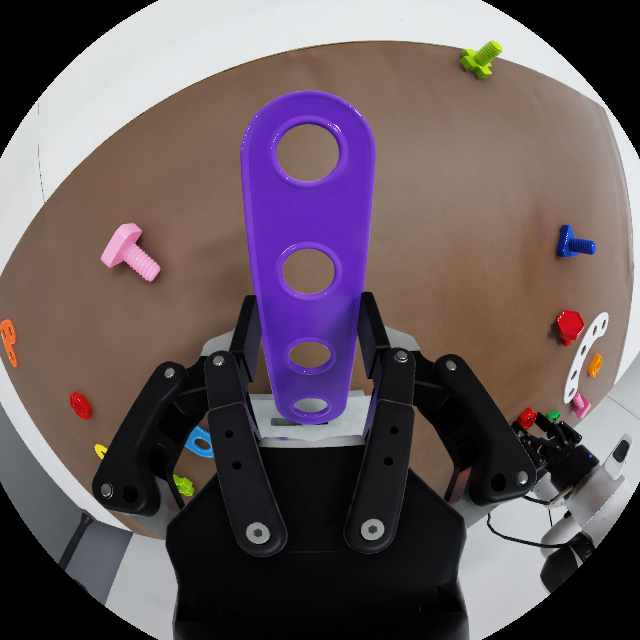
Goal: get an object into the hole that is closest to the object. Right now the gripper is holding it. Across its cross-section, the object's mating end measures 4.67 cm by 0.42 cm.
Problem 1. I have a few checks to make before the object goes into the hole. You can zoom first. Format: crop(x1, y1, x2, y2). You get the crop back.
crop(190, 270, 460, 540)
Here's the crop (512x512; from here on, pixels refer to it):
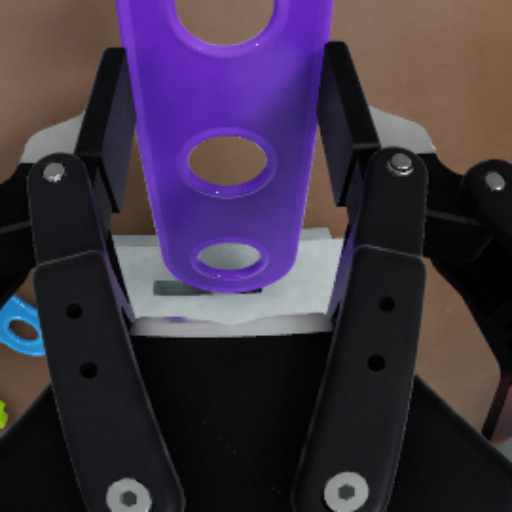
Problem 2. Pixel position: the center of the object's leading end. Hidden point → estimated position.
(230, 289)
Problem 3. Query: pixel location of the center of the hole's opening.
(207, 287)
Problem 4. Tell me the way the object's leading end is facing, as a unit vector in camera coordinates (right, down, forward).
[-0.02, 0.80, 0.60]
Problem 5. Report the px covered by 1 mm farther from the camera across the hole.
1.9
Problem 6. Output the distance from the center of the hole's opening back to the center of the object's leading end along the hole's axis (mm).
11.3 mm
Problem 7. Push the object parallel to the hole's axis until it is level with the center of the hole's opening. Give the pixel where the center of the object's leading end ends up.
(231, 300)
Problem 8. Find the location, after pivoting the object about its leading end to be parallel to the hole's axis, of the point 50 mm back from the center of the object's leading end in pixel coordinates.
(225, 228)
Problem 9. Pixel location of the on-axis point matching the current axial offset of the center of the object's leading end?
(205, 276)
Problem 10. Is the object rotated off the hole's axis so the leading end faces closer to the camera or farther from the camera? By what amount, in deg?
closer, 4 degrees
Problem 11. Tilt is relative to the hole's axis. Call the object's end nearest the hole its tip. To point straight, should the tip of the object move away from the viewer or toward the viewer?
away
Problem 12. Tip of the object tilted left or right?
Left
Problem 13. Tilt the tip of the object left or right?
Right
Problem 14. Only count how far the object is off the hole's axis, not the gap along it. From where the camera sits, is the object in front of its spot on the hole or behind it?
in front
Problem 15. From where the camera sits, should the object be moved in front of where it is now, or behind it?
behind
